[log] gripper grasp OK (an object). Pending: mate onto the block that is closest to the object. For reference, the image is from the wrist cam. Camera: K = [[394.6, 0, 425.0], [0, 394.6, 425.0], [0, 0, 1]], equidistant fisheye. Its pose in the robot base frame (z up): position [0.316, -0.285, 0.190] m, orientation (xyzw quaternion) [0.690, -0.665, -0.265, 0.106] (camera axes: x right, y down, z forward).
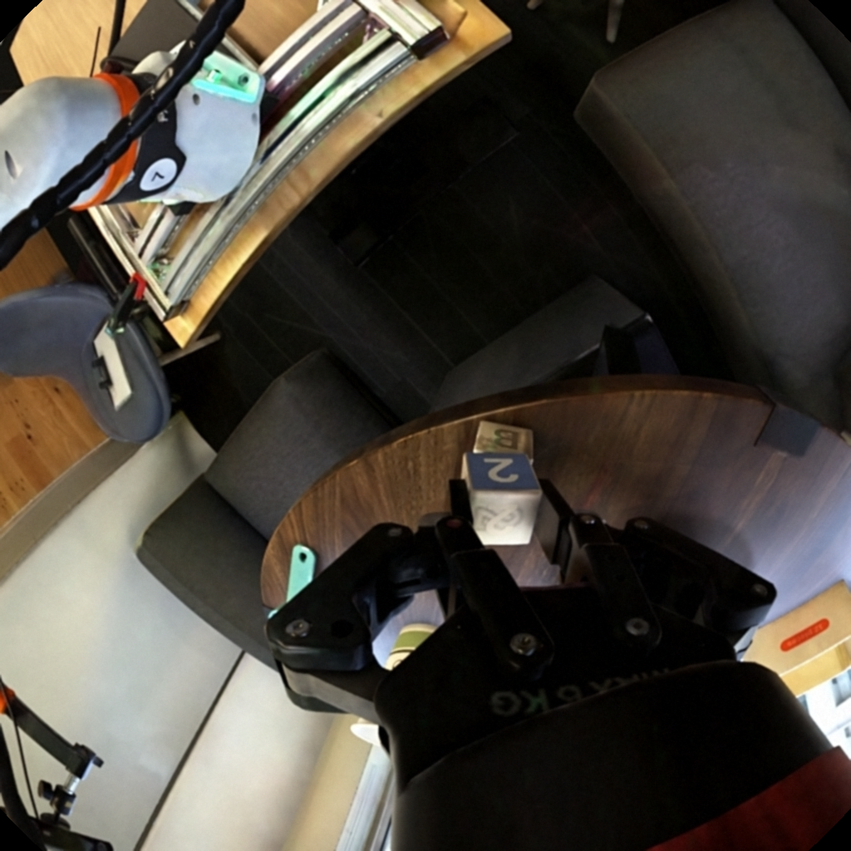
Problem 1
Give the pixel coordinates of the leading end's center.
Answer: (491, 478)
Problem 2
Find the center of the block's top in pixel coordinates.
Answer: (498, 477)
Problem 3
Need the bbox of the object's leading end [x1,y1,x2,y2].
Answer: [458, 450, 527, 503]
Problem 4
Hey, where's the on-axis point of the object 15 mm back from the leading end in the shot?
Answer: (496, 498)
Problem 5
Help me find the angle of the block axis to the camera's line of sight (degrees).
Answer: 37.7
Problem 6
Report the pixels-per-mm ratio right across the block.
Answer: 2.0
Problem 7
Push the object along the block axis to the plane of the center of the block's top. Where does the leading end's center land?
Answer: (494, 462)
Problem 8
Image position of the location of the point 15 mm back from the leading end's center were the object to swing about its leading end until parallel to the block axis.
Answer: (488, 499)
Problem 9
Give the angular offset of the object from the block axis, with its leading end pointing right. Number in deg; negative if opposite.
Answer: -13.3
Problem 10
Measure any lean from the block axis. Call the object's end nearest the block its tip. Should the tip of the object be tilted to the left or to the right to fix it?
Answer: The tip should be tilted to the right.
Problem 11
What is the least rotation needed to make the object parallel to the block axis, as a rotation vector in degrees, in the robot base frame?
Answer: [-13, -3, 0]
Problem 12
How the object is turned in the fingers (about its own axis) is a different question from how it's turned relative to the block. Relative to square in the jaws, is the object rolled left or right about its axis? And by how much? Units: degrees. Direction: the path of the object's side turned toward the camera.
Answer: 1.2° right
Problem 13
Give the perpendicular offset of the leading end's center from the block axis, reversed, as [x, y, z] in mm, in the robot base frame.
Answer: [-9.2, -2.8, 0.0]
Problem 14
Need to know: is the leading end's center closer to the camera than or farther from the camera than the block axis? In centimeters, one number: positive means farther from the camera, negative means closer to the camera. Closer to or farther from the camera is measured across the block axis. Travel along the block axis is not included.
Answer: -0.9
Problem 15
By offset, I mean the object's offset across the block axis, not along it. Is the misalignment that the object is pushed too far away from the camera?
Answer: No
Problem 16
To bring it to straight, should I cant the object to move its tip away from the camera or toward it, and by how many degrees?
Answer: Tip toward the camera, 3.3°
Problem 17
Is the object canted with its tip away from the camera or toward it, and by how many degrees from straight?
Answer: Tip away from the camera, 3.3°
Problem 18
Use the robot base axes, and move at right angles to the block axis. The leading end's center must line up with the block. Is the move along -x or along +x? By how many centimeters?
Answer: 0.9 cm -x
